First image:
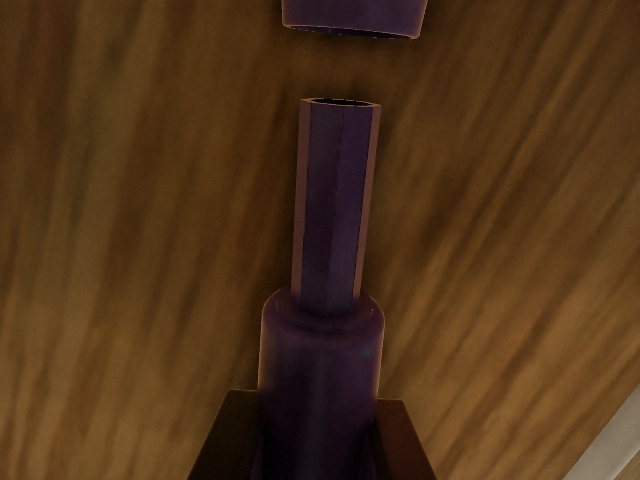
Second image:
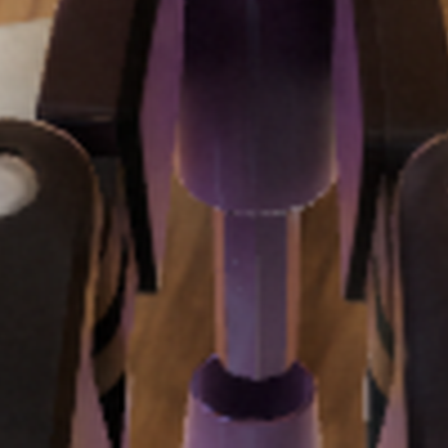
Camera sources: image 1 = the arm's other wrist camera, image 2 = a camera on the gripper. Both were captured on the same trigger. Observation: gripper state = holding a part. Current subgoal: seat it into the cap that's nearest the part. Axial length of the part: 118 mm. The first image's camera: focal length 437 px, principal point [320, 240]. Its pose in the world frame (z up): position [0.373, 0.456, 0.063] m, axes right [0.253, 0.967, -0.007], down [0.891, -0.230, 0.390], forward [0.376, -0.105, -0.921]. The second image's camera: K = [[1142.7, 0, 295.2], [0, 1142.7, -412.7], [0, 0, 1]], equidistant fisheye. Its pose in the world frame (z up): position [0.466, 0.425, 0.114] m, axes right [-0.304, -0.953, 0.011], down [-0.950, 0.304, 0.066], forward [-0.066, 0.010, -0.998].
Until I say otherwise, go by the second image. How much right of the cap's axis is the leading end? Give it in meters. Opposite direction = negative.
0.0003
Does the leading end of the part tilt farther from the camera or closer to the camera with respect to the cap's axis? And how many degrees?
farther, 1 deg
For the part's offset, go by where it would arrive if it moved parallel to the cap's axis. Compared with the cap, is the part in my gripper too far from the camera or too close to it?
It's too close to the camera.
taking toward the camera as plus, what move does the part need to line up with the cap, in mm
-2.0 mm
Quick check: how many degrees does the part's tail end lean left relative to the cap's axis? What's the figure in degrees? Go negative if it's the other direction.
1
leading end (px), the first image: [340, 102]
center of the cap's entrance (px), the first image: [350, 32]
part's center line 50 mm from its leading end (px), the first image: [312, 441]
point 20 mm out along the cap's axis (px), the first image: [332, 206]
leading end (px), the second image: [256, 353]
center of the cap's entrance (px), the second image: [253, 384]
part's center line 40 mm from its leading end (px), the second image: [257, 59]
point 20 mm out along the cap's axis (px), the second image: [256, 259]
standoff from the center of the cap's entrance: 0.0071 m
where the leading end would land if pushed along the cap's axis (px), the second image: [255, 396]
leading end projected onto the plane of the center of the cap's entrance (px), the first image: [348, 31]
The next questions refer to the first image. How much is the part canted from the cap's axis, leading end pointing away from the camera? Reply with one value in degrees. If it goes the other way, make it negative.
1
